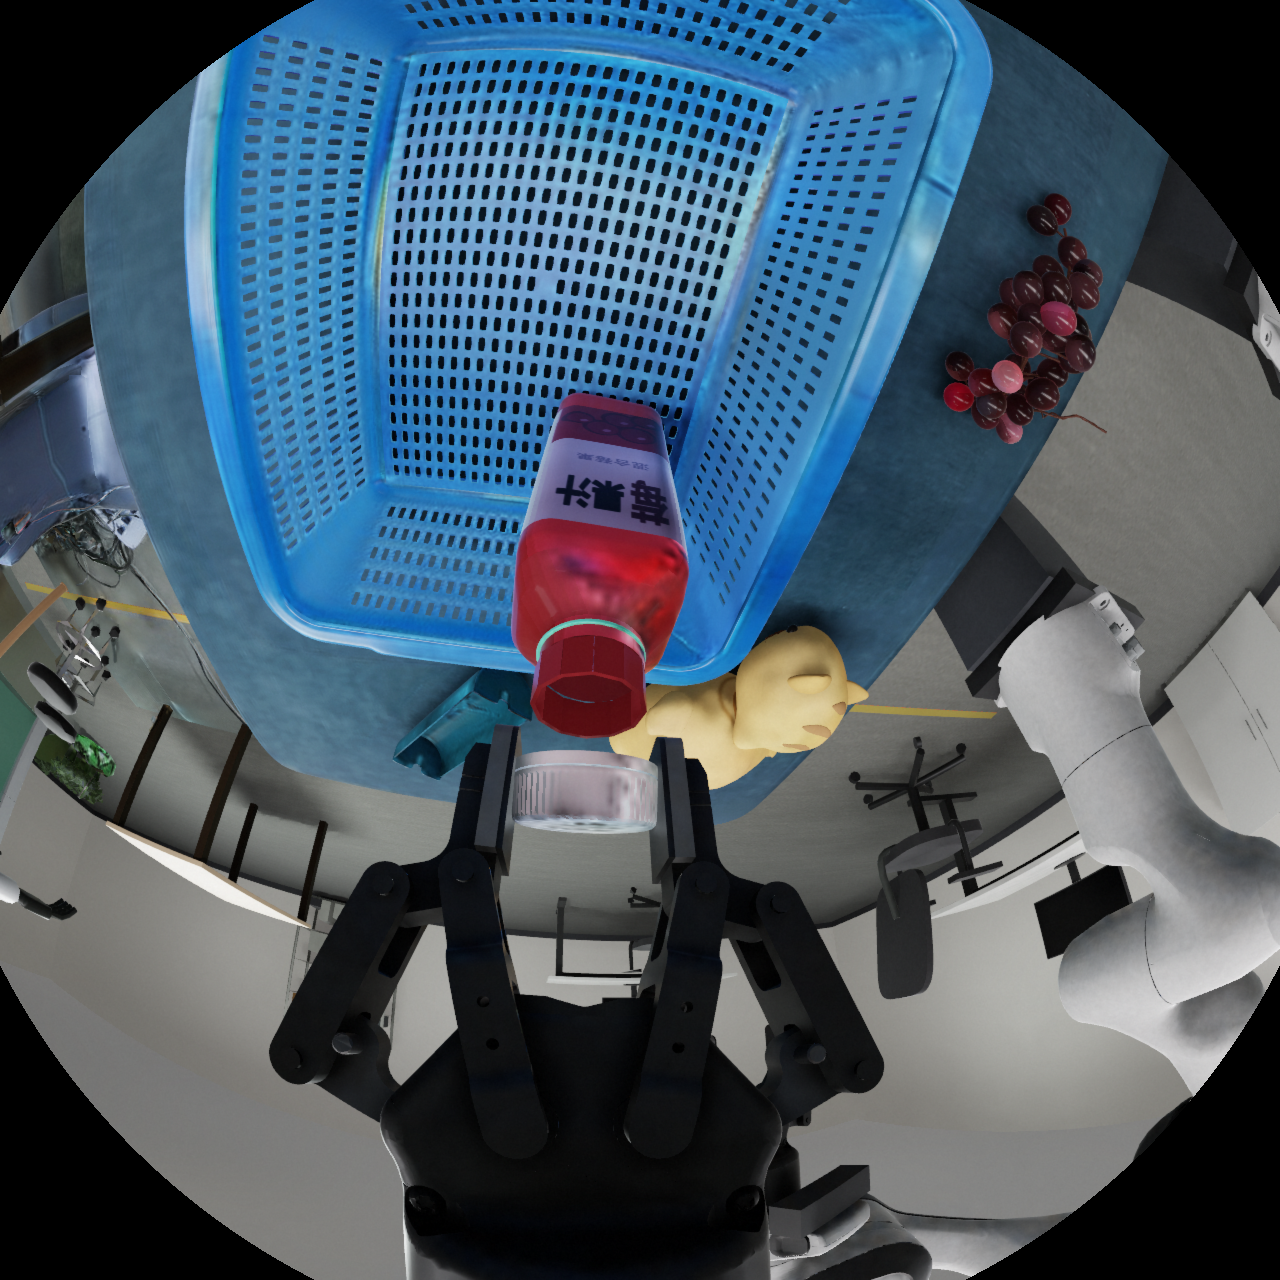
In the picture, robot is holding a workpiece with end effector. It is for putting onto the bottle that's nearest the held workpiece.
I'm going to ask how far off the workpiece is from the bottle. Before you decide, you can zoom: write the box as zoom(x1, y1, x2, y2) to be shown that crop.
zoom(460, 580, 720, 840)
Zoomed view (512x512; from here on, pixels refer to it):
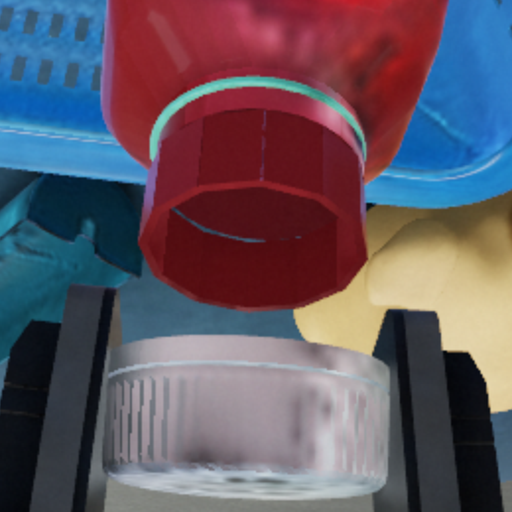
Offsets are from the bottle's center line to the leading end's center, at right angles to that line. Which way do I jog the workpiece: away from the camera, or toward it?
toward
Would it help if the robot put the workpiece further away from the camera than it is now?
No
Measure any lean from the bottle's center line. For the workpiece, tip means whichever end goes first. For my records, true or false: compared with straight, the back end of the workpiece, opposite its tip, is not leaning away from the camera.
False
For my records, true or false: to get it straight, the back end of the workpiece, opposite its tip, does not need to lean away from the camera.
True
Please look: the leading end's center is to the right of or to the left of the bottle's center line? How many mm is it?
0.1 mm left
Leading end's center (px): (248, 370)
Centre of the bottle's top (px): (253, 252)
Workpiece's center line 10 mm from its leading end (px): (245, 439)
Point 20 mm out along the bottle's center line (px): (248, 371)
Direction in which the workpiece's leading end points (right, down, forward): [0.01, -0.89, 0.46]
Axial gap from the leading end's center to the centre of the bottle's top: 17.7 mm
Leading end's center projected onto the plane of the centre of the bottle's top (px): (252, 267)
